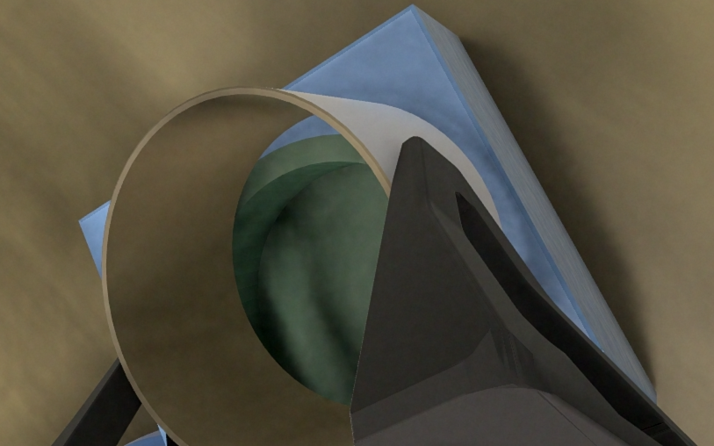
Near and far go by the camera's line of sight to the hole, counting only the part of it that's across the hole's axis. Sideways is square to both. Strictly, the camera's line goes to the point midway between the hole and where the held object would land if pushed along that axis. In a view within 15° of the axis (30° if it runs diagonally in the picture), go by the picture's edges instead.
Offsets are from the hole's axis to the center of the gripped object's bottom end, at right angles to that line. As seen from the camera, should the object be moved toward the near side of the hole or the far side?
far

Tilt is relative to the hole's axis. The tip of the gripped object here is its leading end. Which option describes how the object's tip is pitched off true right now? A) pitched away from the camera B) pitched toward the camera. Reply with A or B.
B

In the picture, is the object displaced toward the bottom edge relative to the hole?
No
